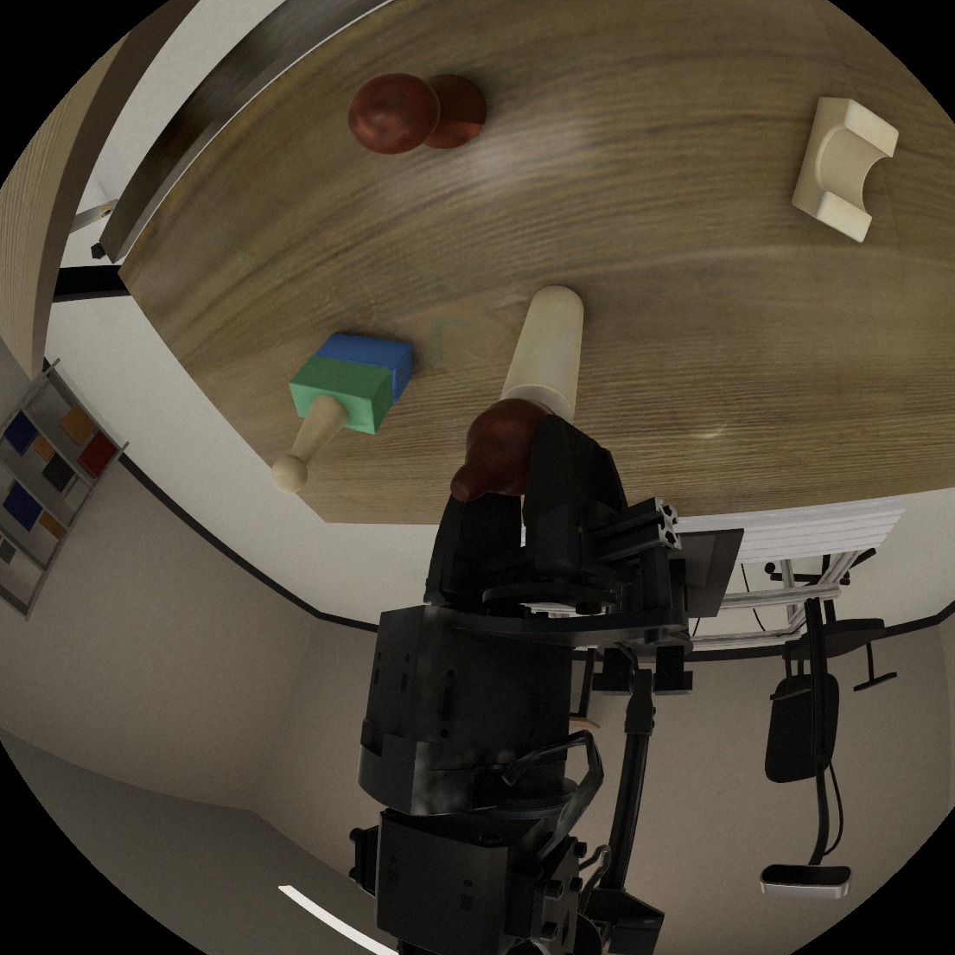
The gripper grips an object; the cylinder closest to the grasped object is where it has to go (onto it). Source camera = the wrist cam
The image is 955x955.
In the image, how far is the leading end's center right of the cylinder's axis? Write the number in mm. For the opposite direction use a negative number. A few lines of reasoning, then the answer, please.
Leading end at [532, 432], cylinder at [535, 416]
Gap along the axis ≈ 8.4 mm
Pushed straight on, it lands at [535, 416]
Its miss has a component of 1.1 px right
Scale that way ≈ 2.63 px/mm
Offset = 1.1 / 2.63 = 0.4 mm
Answer: 0.4
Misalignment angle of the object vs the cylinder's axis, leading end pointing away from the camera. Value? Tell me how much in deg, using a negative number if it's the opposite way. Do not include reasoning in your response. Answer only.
16
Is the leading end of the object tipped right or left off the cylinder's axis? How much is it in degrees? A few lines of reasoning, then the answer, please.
Leading end at [532, 432]
30 mm back along its center line: [487, 468]
If it were straight, that would be at [518, 498]
The difference has a component of 35.8 px left
At about 3.19 px/mm, that's 35.8 / 3.19 = 11.2 mm
Its back end leans asin(11.2 / 30) = 22° that way, so its leading end points right
Answer: 22 degrees right
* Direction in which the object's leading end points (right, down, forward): [0.53, -0.44, 0.73]
